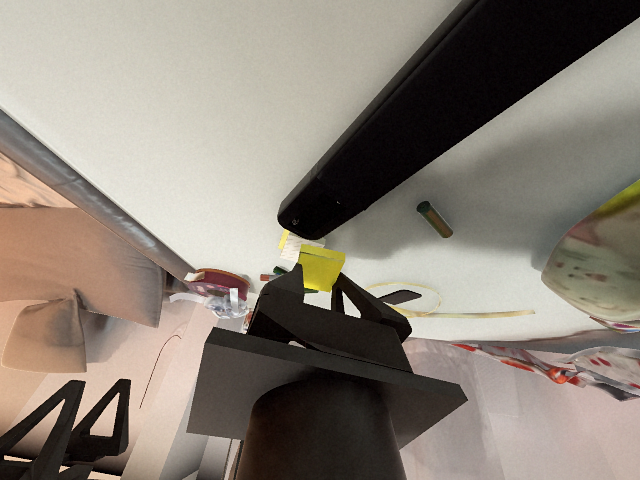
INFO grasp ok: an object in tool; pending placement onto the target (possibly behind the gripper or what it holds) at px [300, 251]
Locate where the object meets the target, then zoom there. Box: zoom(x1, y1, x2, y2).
zoom(260, 150, 420, 310)
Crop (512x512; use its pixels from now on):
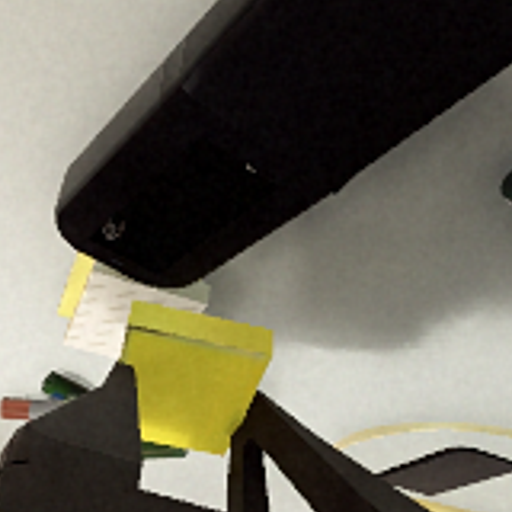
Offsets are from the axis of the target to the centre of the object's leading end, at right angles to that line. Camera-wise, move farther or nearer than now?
Farther
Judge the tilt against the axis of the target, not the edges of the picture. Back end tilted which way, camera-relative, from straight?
Toward the camera.
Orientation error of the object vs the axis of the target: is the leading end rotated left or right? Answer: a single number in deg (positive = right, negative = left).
1.0
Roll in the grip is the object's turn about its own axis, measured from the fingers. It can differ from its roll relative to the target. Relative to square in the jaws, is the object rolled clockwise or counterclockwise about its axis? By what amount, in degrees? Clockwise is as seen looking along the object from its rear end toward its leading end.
9.1° counterclockwise
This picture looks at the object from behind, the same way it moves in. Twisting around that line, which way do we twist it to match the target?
Clockwise.
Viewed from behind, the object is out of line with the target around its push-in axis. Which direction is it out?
Counterclockwise
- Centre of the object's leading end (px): (184, 372)
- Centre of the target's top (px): (129, 326)
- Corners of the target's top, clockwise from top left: (92, 271), (207, 303), (158, 370), (63, 345)
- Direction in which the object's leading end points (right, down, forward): [0.10, -0.69, 0.71]
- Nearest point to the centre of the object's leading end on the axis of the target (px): (115, 400)
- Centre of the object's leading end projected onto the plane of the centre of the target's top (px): (194, 291)
